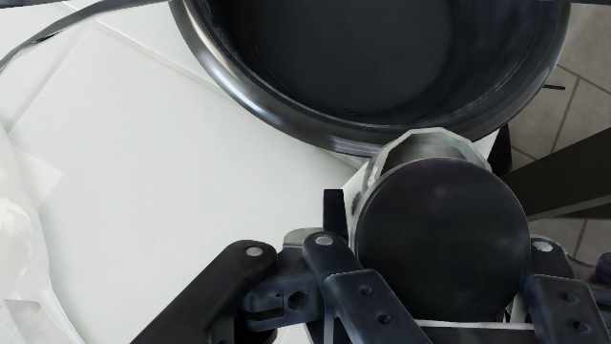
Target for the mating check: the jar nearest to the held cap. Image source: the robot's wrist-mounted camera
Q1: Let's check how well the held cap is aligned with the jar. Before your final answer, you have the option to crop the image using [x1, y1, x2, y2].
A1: [240, 34, 550, 344]
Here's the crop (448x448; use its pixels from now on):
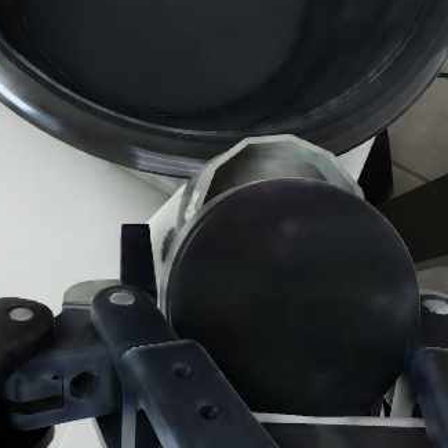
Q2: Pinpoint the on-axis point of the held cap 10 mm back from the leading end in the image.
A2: (292, 306)
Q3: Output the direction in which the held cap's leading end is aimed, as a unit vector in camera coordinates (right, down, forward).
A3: [-0.01, 0.00, 1.00]
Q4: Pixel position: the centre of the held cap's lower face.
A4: (276, 297)
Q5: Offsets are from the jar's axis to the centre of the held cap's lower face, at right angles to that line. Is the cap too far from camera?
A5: No
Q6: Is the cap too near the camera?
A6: Yes
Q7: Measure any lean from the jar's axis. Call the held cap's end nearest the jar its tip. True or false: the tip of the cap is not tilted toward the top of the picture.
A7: False
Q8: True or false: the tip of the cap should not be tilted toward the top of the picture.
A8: True
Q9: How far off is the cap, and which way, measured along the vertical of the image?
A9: 13 mm toward the bottom
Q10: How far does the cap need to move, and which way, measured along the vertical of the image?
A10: 13 mm toward the top
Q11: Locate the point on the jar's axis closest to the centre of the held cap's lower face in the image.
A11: (303, 211)
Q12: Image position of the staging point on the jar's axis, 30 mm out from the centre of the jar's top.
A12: (356, 184)
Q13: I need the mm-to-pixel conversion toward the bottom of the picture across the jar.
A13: 4.8
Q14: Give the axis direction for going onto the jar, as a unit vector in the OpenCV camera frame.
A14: [-0.13, 0.24, 0.96]
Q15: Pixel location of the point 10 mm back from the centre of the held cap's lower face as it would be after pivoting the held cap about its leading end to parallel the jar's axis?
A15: (299, 292)
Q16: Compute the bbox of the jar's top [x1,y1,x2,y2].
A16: [195, 134, 370, 313]
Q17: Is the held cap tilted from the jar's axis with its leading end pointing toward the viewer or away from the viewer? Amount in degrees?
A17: 11° away
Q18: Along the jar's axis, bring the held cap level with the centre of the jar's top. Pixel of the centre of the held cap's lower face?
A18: (259, 302)
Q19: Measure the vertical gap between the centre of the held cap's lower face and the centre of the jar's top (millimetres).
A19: 9
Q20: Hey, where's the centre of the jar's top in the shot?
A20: (284, 221)
